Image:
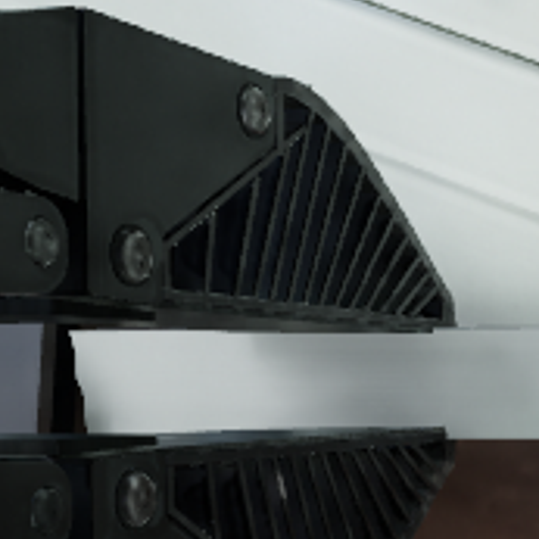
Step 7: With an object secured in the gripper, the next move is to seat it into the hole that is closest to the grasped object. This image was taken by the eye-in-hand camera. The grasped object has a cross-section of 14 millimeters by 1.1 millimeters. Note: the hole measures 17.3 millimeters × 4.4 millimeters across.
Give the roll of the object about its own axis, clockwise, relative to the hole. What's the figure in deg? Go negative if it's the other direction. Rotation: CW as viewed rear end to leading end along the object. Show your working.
Across its leading end, its midline runs from (70, 330) to (90, 436)
Matched to the hole, that would run from (87, 331) to (73, 438)
So it's rolled about 26° anticlockwise
Final answer: -26
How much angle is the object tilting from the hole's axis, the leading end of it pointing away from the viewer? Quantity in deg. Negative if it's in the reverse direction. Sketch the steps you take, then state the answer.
If it were straight, the object would be seen about 56° from end-on
It's seen about 54° from end-on
Its rear end leans 56 - 54 = 2° toward the viewer, so its leading end points away from the viewer
Final answer: 2
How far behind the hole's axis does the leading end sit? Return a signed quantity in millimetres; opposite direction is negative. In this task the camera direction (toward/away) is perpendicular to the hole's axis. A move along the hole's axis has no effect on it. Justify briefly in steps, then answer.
Leading end at (80, 384), hole at (65, 383)
Gap along the axis ≈ 2.0 mm
Pushed straight in, it lands at (65, 385)
Its miss has a component of 0.3 px away from the viewer
Scale that way ≈ 5.12 px/mm
Offset = 0.3 / 5.12 = 0.1 mm
Final answer: 0.1
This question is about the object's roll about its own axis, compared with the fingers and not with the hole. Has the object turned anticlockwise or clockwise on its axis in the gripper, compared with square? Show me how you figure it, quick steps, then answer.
Across its leading end, its midline runs from (70, 330) to (90, 436)
Square in the fingers, that would run from (79, 329) to (81, 439)
So it's rolled about 14° anticlockwise
Final answer: Anticlockwise
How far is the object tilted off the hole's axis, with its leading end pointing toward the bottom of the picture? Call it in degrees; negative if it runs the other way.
-4
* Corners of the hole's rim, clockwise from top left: (57, 314), (79, 322), (73, 452), (50, 447)
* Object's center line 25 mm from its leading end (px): (263, 383)
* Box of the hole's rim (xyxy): [50, 314, 79, 452]
